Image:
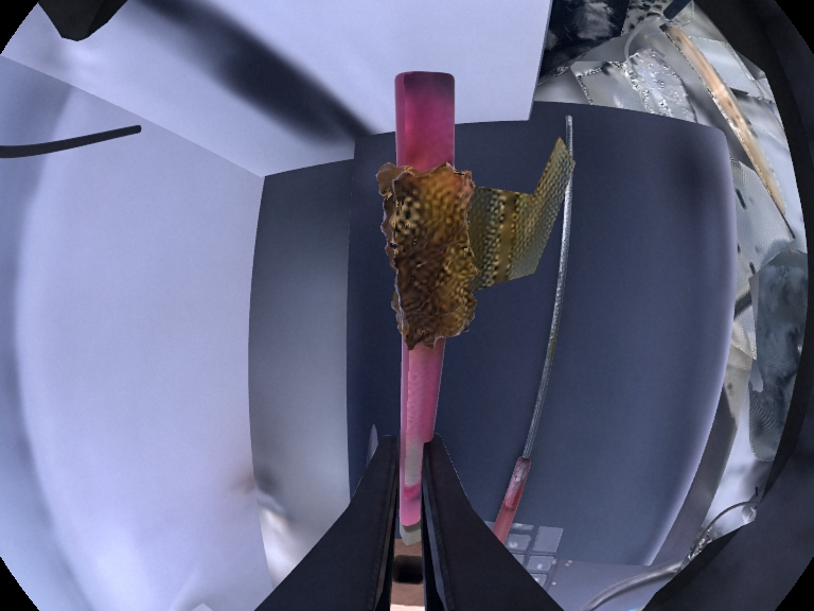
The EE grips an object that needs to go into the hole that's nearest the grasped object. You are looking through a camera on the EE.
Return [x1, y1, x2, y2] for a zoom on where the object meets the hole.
[350, 480, 480, 610]
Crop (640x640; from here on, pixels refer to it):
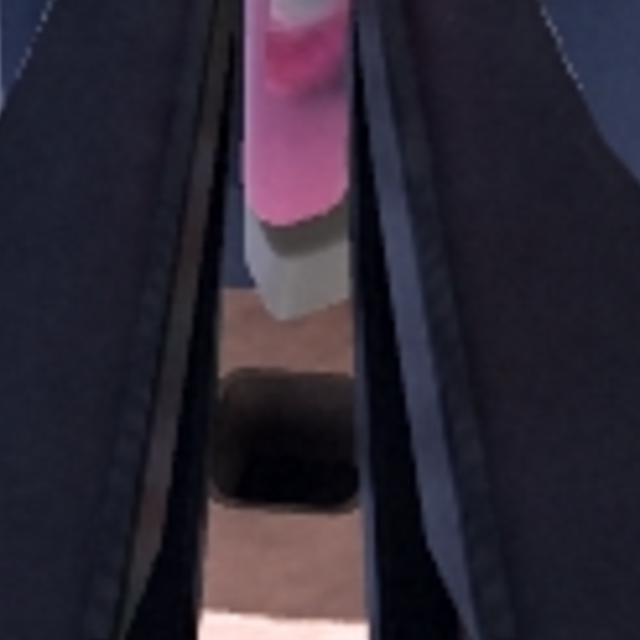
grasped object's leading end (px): (302, 270)
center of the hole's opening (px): (287, 440)
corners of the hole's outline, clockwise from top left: (221, 372), (368, 383), (357, 509), (204, 497)
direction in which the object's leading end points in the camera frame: [-0.02, 0.84, 0.54]
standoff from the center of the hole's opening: 16.6 mm
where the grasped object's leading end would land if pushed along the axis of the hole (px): (306, 322)
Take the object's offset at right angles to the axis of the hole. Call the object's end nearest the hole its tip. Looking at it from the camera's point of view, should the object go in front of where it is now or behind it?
front
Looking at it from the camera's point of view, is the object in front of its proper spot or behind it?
behind
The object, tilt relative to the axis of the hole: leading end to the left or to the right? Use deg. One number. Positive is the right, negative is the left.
-3
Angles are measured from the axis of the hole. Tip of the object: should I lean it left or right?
Right.
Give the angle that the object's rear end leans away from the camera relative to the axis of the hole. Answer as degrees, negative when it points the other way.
-5
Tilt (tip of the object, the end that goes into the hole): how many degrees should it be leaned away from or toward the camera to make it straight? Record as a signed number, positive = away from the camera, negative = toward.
-5°
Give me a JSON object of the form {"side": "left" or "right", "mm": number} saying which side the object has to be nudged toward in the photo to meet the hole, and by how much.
{"side": "left", "mm": 3.3}
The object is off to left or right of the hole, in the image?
Right
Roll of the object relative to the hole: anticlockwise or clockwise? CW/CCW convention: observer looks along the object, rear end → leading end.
anticlockwise
